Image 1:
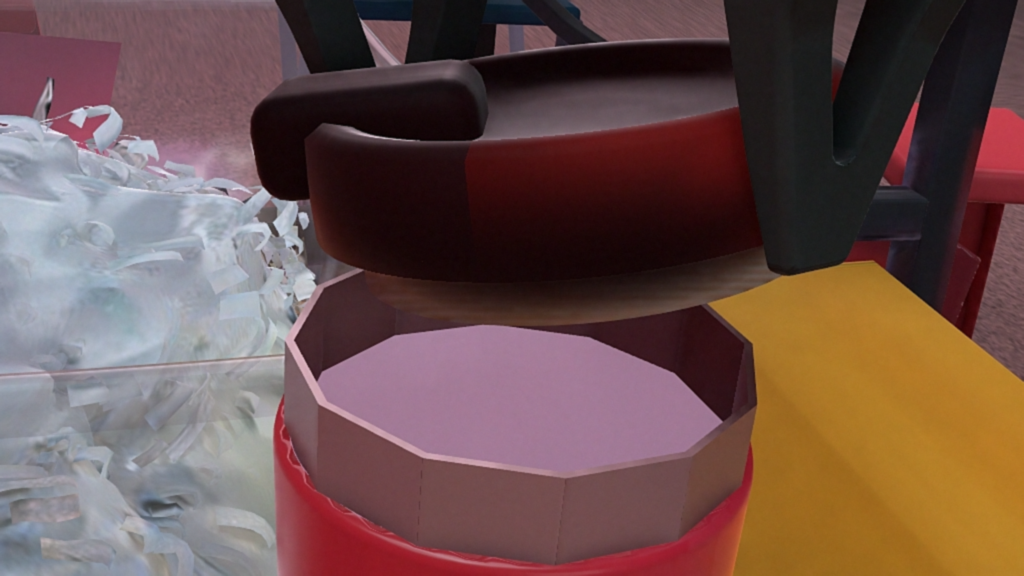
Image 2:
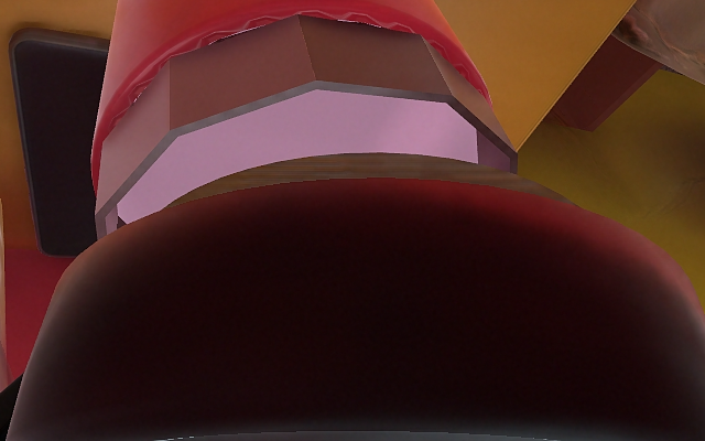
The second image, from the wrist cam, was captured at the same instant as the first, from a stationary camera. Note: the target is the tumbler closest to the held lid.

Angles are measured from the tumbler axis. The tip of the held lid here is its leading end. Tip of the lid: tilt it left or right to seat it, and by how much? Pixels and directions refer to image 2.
Left by 14°

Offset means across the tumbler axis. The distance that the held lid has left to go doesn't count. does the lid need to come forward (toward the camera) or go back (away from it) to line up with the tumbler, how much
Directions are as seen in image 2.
back, 7.4 mm

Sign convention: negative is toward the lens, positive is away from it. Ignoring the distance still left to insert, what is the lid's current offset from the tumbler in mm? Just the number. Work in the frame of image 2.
-7.4

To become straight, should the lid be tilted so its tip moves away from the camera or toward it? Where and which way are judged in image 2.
It should be tilted so its tip moves away from the camera.

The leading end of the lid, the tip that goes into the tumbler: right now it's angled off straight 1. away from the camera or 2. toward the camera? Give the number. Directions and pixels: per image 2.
2

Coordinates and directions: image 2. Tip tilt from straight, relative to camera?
2° toward the camera.

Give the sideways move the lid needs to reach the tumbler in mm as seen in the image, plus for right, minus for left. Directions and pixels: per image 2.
-5.3 mm
